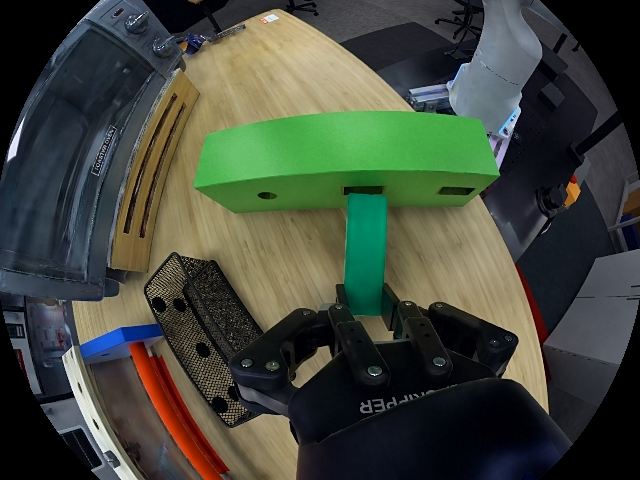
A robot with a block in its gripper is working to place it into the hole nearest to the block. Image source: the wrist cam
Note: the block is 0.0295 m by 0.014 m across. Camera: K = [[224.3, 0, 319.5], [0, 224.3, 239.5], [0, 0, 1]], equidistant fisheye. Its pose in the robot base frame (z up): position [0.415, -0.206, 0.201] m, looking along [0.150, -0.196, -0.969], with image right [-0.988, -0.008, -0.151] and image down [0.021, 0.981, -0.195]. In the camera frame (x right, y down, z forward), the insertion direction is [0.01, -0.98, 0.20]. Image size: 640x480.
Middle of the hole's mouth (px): x=363, y=190
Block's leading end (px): x=366, y=195
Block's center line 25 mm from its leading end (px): x=366, y=228
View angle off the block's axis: 76 degrees
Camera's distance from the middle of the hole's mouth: 17.6 cm
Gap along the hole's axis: 4 mm
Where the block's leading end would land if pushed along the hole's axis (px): x=366, y=190
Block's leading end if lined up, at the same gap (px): x=363, y=195
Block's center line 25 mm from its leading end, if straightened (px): x=368, y=227
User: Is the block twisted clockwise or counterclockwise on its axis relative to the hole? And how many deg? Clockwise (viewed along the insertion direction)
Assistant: 7 degrees clockwise
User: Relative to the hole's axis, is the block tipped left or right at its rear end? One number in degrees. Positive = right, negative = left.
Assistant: -4
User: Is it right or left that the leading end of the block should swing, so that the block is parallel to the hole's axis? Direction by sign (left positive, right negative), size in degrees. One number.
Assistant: 4
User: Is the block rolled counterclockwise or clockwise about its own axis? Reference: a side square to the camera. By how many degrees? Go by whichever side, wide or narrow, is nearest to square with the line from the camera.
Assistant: 9 degrees clockwise
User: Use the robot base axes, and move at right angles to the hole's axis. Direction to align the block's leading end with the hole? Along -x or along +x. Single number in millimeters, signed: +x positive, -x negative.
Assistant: 2
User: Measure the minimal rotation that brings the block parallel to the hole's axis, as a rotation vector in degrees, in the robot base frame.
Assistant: [9, 0, 4]
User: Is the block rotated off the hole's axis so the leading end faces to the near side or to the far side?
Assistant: Near side
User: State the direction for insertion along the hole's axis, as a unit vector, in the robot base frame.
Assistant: [0.00, -1.00, 0.00]
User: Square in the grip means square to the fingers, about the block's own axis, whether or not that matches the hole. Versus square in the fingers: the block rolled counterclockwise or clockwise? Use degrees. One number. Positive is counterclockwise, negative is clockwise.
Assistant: 2
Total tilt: 9 degrees
